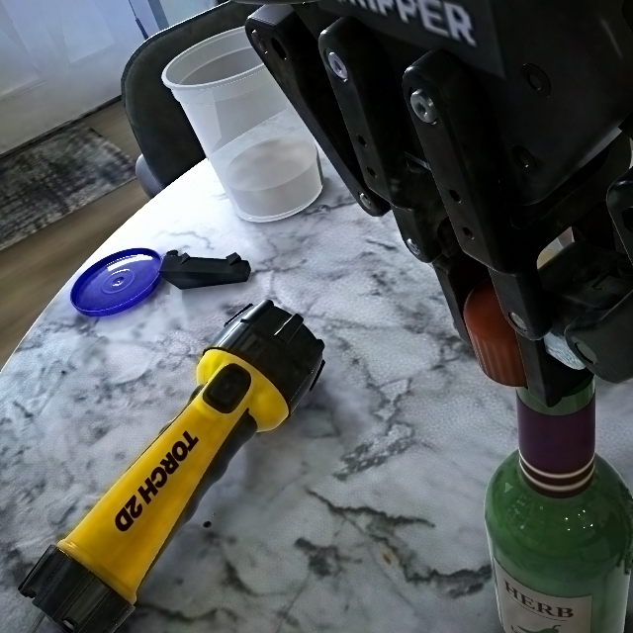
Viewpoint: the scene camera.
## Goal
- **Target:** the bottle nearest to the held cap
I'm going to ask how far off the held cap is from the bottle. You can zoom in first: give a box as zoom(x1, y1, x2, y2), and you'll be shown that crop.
zoom(403, 250, 633, 480)
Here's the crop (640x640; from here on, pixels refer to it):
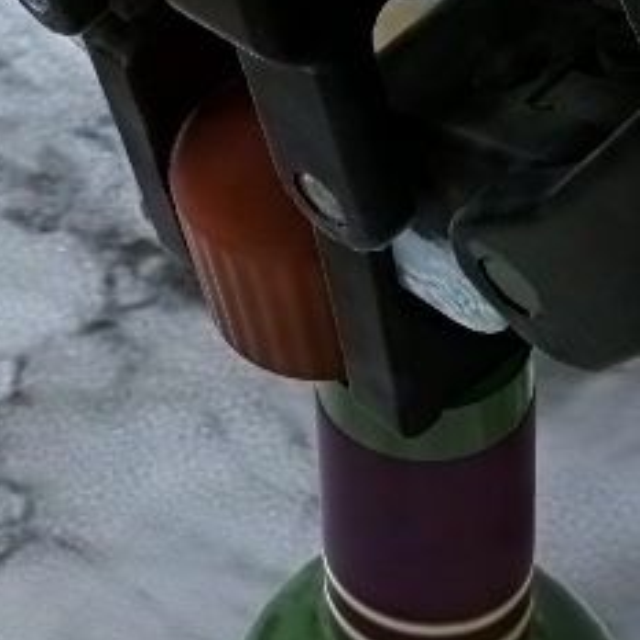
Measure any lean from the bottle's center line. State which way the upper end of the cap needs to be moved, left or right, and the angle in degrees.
Right, 4.8 degrees
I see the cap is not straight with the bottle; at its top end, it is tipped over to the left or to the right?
It is tipped to the left.
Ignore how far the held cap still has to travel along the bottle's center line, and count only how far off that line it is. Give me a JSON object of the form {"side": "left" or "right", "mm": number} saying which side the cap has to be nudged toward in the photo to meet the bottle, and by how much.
{"side": "right", "mm": 9}
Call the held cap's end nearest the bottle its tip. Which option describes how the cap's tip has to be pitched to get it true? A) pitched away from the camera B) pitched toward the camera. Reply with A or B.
B
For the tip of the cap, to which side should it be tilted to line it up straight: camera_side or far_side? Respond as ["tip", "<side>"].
["tip", "camera_side"]
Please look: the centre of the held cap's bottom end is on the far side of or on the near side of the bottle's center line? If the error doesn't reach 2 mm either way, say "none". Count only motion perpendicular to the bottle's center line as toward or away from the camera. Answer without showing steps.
Far side
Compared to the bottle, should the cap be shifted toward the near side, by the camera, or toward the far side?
Toward the near side, 4 mm.
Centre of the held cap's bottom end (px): (326, 280)
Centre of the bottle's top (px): (421, 330)
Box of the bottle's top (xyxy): [313, 254, 534, 411]
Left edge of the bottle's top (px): (312, 331)
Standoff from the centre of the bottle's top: 3 mm
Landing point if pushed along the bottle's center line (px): (328, 301)
